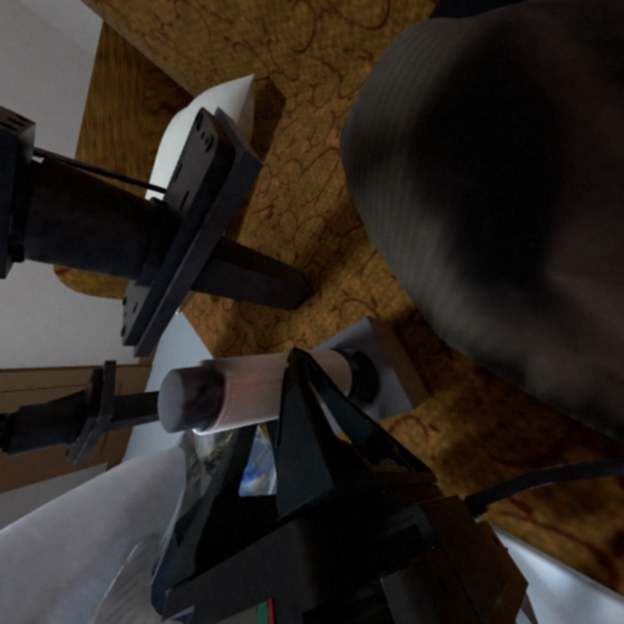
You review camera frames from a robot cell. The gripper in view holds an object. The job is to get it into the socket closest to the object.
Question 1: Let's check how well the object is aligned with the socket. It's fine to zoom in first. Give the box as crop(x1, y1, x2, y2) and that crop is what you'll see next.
crop(60, 140, 440, 520)
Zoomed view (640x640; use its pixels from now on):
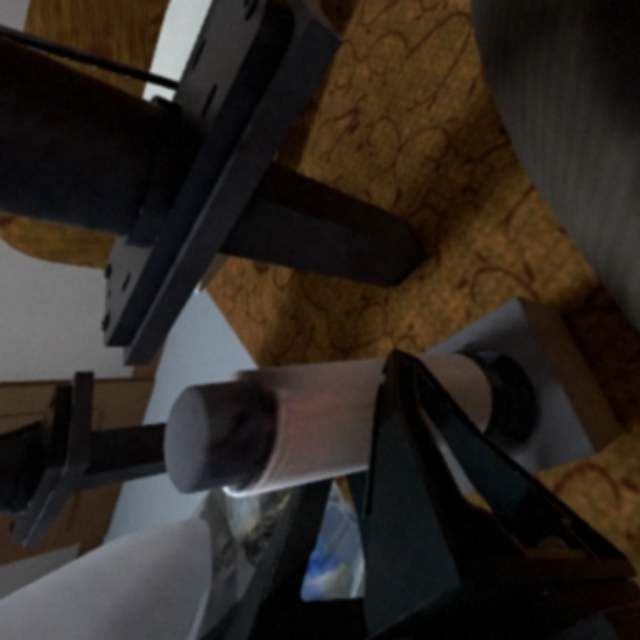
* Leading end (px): [461, 397]
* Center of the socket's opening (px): [488, 401]
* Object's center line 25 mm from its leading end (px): [434, 401]
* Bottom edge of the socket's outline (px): [500, 456]
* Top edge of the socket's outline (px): [477, 352]
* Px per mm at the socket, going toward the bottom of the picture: 2.2
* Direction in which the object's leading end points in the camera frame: [0.57, 0.16, 0.80]
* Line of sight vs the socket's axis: 30°
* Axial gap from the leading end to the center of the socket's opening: 2.1 mm
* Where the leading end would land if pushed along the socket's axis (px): [463, 396]
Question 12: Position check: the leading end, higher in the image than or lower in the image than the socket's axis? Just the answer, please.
Higher
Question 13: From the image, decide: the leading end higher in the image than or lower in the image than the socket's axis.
Higher
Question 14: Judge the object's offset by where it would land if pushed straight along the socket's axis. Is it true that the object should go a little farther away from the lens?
No
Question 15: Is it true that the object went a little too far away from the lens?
Yes
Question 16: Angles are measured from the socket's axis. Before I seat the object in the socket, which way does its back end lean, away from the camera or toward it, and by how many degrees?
Toward the camera, by 5 degrees.
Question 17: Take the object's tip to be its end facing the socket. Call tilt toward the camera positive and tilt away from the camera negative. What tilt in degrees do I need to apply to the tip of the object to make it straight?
+5°
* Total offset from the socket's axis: 14.4 mm
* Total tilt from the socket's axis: 5°
